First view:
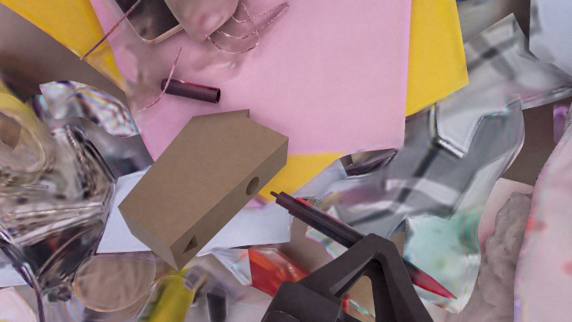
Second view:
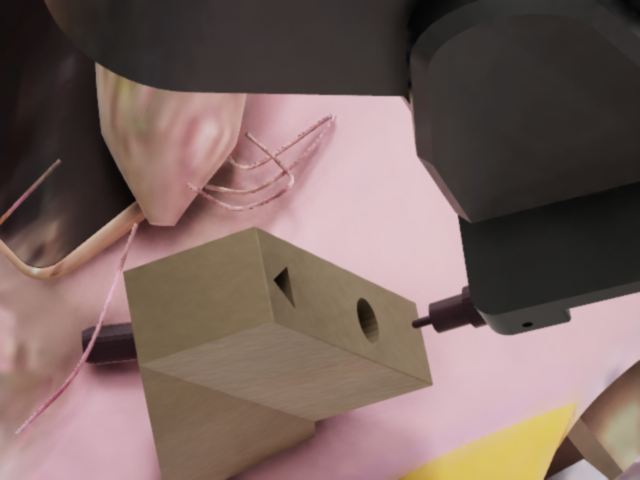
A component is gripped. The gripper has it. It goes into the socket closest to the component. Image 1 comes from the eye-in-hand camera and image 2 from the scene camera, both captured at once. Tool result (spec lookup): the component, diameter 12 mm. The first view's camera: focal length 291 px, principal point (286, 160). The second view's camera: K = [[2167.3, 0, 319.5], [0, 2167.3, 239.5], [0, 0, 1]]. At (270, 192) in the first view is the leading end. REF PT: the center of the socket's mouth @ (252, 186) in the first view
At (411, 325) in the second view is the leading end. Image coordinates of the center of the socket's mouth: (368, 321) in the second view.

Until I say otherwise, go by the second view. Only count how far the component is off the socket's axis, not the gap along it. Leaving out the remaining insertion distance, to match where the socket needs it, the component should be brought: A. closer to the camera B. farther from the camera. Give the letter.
A
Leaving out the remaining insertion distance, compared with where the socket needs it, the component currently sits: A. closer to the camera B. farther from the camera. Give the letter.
B
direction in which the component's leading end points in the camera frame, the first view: [-0.83, -0.43, 0.36]
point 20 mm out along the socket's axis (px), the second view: (433, 300)
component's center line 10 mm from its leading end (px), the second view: (444, 315)
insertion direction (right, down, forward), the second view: [-0.88, 0.30, 0.36]
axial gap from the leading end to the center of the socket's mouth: 10 mm
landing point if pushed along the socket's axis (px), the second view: (378, 336)
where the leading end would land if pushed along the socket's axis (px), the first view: (257, 184)
